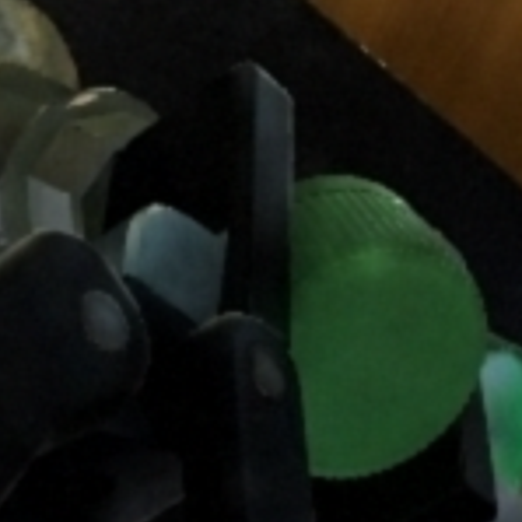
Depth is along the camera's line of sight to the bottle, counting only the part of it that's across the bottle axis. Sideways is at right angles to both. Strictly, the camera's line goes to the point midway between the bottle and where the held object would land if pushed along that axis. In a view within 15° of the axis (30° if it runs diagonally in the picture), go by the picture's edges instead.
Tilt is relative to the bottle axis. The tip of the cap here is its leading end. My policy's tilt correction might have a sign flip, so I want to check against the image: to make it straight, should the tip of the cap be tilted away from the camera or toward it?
The tip should be tilted toward the camera.
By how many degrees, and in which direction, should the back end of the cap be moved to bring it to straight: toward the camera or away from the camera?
8°, away from the camera
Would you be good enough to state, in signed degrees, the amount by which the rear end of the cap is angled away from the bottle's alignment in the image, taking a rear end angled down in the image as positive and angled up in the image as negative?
+16°
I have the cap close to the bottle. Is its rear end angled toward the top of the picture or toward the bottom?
Bottom
